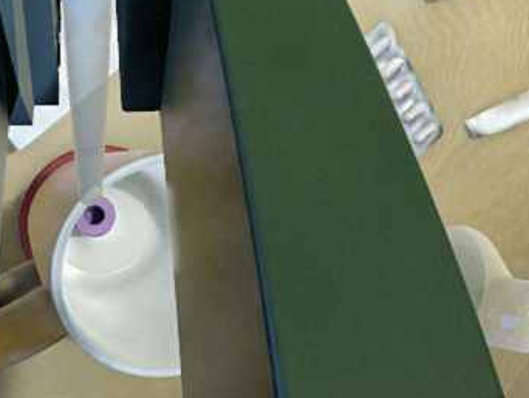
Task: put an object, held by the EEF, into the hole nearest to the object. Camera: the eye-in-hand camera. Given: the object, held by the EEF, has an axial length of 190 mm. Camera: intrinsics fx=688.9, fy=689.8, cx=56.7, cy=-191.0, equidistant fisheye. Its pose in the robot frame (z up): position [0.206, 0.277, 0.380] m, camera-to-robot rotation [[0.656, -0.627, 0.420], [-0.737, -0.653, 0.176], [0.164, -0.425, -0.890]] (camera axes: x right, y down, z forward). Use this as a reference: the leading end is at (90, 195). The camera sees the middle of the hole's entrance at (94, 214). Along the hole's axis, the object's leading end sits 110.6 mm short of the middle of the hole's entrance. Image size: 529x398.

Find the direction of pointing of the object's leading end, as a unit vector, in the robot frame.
[-0.10, -0.36, -0.93]
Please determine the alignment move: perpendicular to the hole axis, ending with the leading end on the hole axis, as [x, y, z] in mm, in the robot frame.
[-0.2, 0.0, 0.0]
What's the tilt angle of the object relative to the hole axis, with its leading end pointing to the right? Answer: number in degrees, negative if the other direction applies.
-1
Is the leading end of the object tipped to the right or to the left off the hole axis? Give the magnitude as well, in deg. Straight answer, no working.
Left, 1°
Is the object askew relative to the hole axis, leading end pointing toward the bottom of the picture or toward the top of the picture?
Down
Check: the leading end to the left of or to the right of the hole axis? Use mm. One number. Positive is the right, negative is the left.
0.2
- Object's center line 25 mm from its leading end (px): (90, 176)
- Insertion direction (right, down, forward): [0.06, 0.60, 0.80]
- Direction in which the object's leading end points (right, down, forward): [0.05, 0.69, 0.72]
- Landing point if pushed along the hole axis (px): (94, 214)
